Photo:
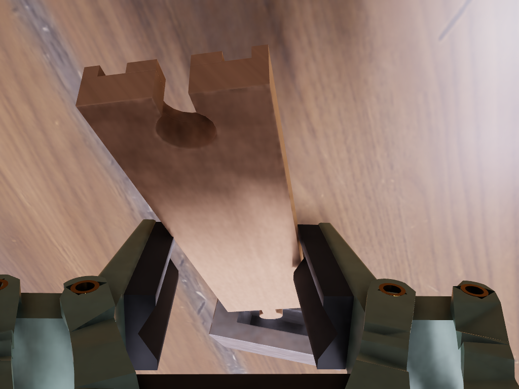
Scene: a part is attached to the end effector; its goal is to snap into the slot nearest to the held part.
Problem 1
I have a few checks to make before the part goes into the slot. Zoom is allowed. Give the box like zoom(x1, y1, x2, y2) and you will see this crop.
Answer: zoom(160, 159, 390, 389)
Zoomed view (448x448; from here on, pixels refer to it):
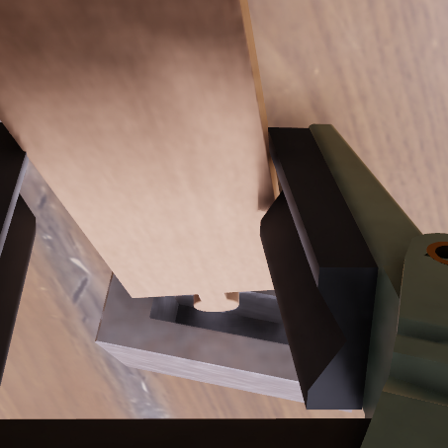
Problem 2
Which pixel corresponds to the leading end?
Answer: (218, 291)
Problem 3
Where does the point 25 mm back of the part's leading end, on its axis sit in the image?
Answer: (205, 261)
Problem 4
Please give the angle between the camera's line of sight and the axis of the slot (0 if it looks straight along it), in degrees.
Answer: 12.6
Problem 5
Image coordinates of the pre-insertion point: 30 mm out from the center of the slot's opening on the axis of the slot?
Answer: (214, 283)
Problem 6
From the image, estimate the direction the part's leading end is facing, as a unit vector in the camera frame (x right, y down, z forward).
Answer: [0.14, 0.49, 0.86]
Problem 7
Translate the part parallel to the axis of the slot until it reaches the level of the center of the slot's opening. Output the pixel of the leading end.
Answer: (221, 297)
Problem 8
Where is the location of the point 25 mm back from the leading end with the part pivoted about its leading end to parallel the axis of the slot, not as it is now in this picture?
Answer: (207, 267)
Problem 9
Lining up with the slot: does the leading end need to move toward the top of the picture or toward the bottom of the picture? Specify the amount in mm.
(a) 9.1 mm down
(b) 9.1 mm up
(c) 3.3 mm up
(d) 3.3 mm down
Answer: d
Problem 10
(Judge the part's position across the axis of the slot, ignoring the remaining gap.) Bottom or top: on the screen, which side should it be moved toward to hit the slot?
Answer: bottom
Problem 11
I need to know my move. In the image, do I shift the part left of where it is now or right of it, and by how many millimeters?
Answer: Right of it, 1.4 mm
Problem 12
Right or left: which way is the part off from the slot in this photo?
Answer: It's off to the left.
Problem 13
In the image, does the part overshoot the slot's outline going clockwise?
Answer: No.
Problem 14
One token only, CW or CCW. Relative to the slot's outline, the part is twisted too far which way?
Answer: CCW
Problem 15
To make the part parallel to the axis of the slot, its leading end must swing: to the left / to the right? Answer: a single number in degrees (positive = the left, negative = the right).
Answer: 0.9
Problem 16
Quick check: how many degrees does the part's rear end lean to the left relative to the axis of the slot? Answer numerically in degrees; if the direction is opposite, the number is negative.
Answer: 0.9
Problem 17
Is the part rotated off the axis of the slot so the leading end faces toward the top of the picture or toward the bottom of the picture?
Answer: down
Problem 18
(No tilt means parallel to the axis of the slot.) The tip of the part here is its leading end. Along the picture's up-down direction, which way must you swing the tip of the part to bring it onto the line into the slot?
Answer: Upward
